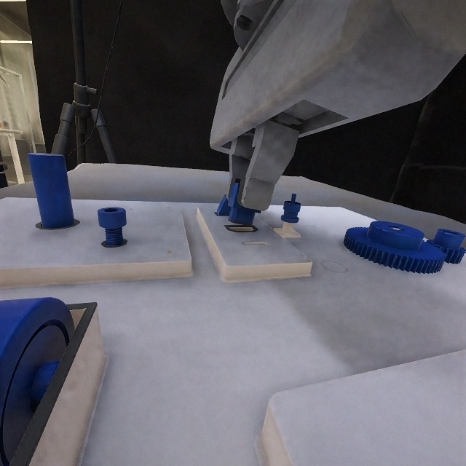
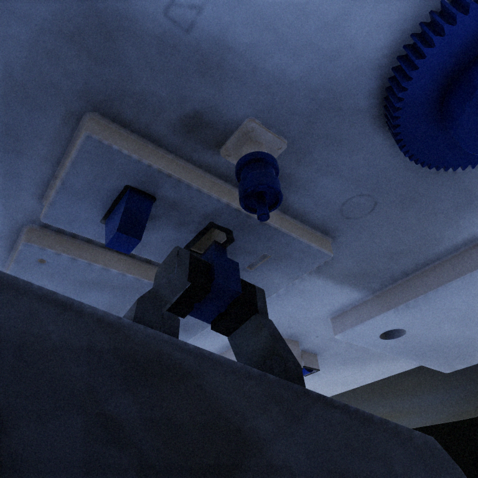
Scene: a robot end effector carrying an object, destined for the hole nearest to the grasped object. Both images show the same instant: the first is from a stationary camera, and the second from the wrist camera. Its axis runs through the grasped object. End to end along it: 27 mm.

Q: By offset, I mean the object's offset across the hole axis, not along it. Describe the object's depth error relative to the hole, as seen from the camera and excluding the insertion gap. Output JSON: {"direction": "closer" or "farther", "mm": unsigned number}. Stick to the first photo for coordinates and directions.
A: {"direction": "closer", "mm": 3}
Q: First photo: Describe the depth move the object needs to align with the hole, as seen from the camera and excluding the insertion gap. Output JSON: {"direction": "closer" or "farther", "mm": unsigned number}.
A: {"direction": "farther", "mm": 3}
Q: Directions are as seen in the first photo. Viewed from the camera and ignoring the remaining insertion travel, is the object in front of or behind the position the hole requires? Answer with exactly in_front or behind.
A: in_front
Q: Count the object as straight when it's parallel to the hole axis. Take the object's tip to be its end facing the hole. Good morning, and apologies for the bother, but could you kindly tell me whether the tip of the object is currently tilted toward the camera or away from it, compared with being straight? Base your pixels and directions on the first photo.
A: Toward
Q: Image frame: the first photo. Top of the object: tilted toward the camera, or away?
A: Away
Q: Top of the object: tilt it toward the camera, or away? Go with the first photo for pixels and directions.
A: Toward
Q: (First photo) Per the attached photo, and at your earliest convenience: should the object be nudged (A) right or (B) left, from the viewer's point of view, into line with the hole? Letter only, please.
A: A
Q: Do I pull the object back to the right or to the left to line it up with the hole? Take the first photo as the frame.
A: right
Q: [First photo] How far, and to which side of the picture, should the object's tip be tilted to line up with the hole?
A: 8° to the right
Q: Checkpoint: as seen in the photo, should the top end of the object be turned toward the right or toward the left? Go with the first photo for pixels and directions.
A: left
